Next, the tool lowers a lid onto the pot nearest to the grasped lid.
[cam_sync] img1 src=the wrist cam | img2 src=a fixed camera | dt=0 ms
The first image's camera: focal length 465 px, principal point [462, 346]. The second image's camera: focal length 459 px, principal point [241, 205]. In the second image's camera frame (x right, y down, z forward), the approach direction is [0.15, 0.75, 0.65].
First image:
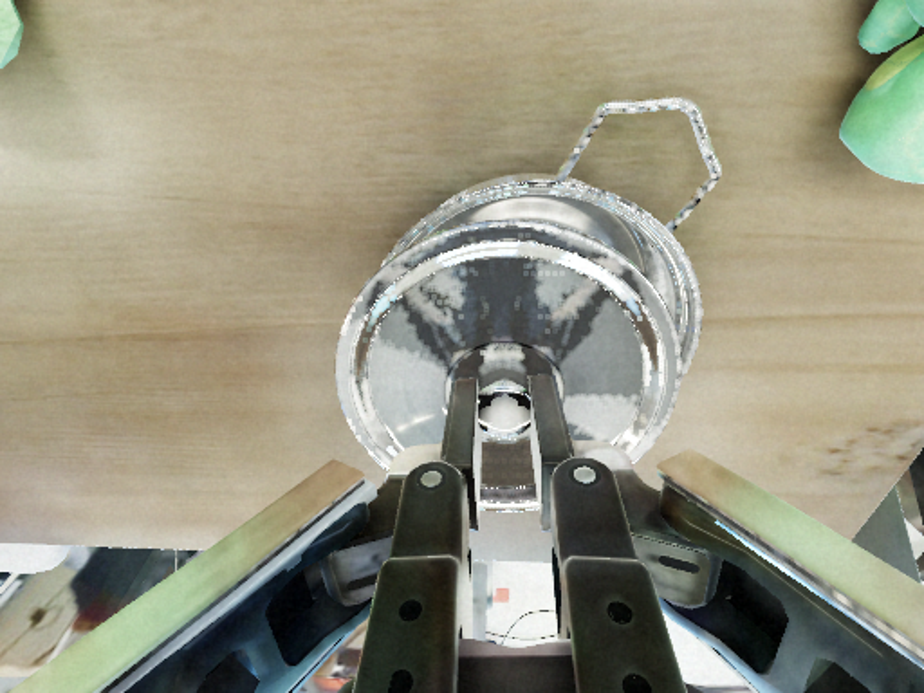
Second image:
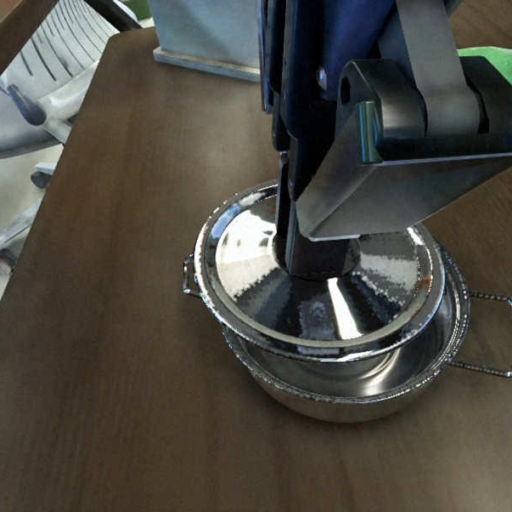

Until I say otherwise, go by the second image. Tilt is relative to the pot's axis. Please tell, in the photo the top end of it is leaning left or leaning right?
right
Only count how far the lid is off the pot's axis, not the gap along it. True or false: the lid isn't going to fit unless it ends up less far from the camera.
True
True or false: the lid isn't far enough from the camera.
False
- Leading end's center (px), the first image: [503, 387]
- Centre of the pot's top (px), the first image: [528, 347]
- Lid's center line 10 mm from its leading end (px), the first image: [504, 407]
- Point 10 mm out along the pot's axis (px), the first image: [530, 367]
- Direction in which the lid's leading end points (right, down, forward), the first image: [0.06, -0.48, 0.87]
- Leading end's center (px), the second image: [314, 254]
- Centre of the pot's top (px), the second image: [335, 283]
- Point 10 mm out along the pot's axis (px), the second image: [335, 267]
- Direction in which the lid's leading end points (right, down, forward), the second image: [0.03, 0.76, 0.65]
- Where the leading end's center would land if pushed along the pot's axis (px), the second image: [316, 272]
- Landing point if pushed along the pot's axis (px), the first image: [503, 364]
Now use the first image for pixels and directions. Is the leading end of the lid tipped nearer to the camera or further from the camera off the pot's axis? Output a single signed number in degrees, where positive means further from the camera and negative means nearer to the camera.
+7
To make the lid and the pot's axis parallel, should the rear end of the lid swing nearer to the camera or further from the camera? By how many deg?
7° further
